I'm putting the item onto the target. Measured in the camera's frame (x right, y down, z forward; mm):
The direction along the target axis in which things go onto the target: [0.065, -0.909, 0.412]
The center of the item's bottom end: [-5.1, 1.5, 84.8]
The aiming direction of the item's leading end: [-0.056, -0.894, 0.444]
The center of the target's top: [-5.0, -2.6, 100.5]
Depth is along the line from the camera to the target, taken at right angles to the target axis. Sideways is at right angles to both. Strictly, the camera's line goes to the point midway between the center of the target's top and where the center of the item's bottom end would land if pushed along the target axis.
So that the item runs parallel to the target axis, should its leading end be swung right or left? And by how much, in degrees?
right, 7°
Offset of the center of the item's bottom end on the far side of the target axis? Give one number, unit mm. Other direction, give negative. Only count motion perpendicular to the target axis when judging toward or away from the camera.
-13
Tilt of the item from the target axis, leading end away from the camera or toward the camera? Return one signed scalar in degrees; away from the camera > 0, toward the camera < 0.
3
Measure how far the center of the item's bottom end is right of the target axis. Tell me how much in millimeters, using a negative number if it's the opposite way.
-1
